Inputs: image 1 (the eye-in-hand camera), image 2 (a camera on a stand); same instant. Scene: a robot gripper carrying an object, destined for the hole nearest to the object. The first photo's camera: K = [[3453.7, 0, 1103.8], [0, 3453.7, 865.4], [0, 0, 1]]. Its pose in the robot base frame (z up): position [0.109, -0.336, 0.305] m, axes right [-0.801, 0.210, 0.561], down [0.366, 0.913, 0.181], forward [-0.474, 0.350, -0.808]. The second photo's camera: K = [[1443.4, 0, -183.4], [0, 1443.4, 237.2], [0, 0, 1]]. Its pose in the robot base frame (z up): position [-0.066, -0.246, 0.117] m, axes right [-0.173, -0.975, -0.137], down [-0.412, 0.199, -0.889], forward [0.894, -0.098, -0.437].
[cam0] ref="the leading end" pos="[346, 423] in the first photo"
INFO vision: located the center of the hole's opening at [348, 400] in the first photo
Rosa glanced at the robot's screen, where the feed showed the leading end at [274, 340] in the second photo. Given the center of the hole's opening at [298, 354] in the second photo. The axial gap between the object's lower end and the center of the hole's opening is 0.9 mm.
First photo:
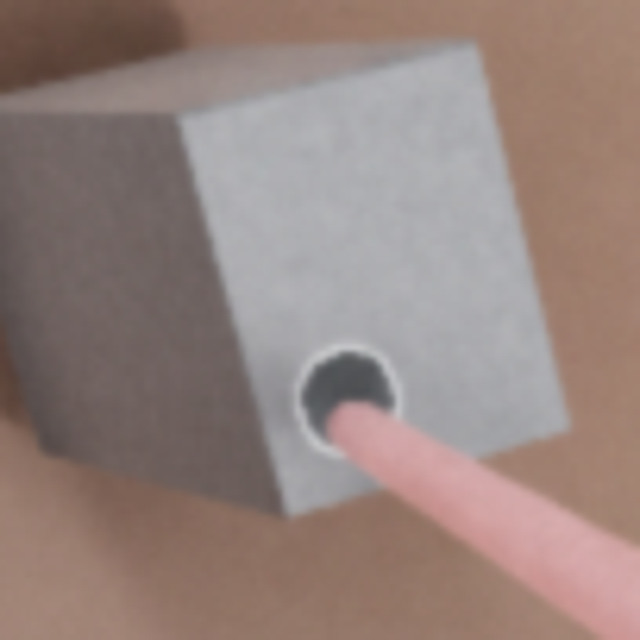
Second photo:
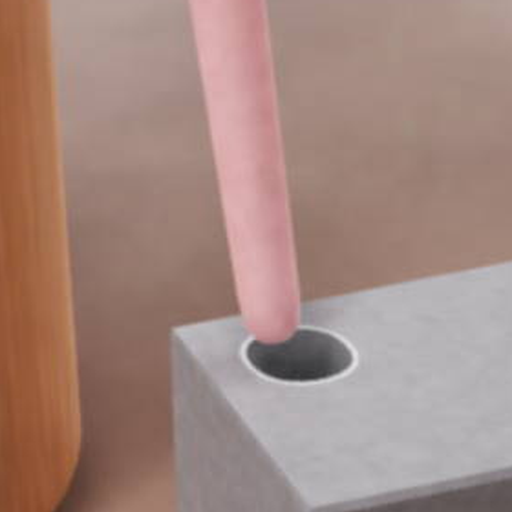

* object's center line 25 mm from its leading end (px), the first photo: [456, 491]
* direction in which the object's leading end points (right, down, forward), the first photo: [-0.48, -0.29, 0.83]
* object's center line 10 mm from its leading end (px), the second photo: [257, 216]
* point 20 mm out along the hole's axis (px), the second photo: [301, 100]
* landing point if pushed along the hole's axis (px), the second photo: [274, 351]
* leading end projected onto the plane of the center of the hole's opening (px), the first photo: [341, 422]
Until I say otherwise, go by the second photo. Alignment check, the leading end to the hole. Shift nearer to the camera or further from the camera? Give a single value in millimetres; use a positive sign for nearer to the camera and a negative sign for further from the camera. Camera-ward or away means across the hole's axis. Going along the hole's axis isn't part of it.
0.3
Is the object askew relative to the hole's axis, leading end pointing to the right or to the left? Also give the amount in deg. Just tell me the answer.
right, 6.9°
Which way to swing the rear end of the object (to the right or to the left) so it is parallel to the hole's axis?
right
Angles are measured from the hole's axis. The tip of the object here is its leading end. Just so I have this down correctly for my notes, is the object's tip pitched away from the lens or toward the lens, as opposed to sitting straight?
Toward
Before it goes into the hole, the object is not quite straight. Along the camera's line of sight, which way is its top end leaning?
Away from the camera
